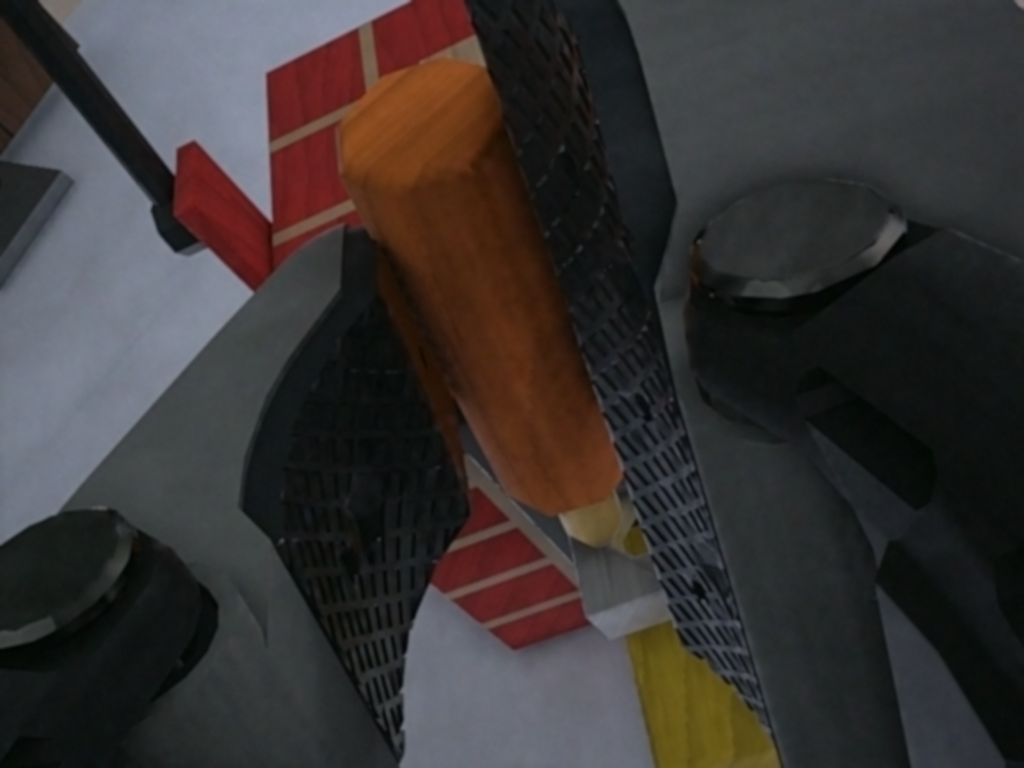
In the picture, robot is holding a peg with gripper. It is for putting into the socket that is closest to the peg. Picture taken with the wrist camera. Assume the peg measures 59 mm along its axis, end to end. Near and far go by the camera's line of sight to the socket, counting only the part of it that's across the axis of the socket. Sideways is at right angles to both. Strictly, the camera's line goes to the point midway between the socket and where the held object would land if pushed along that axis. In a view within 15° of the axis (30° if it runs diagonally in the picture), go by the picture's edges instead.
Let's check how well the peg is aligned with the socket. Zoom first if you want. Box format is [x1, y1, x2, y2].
[460, 380, 760, 680]
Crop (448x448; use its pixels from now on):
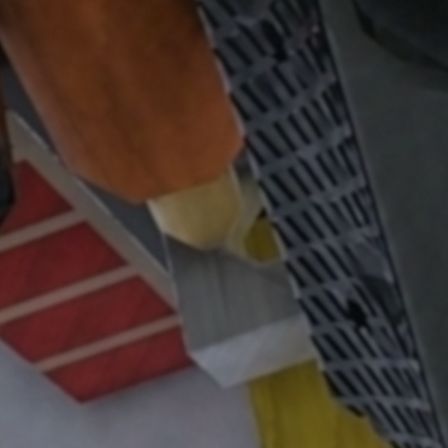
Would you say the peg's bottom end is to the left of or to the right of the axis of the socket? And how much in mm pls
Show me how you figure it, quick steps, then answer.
Leading end at (210, 231), socket at (265, 207)
Gap along the axis ≈ 0.6 mm
Pushed straight in, it lands at (213, 235)
Its miss has a component of 57.5 px left
Scale that way ≈ 13.94 px/mm
Offset = 57.5 / 13.94 = 4.1 mm
Answer: Left, 4.1 mm
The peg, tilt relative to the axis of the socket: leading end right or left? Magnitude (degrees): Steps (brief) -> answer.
Leading end at (210, 231)
20 mm back along its center line: (143, 75)
If it were straight, that would be at (99, 103)
The difference has a component of 52.3 px right
At about 15.88 px/mm, that's 52.3 / 15.88 = 3.3 mm
Its top leans asin(3.3 / 20) = 9° that way, so its leading end points left
Answer: Left, 9 deg
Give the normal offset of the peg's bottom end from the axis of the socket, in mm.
4.3 mm
